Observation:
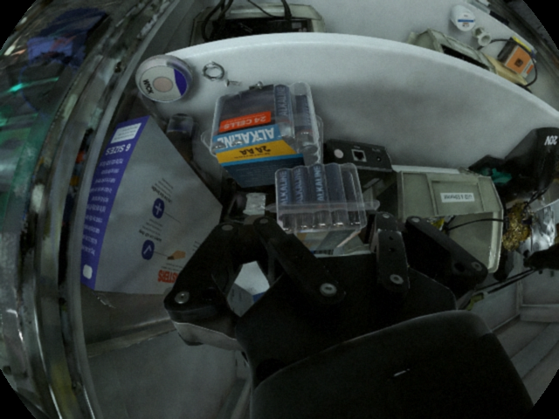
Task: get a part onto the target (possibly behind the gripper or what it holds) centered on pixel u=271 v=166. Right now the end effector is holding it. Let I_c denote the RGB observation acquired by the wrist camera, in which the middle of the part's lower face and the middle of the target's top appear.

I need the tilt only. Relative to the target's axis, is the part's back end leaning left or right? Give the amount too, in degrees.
0 degrees

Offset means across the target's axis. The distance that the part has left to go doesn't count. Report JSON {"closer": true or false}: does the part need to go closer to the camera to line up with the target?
{"closer": true}

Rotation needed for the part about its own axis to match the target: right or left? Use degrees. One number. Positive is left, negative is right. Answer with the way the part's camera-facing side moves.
9

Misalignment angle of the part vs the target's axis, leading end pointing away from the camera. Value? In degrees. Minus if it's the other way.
5

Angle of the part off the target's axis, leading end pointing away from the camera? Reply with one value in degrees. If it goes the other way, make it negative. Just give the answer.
5

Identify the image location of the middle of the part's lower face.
(311, 185)

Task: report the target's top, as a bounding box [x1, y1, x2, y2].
[207, 133, 319, 188]

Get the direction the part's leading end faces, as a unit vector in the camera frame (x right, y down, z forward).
[-0.04, -0.93, 0.37]

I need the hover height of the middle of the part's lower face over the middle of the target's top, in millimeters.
14 mm

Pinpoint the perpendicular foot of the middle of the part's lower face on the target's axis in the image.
(272, 184)

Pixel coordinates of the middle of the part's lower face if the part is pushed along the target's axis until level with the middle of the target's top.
(310, 168)
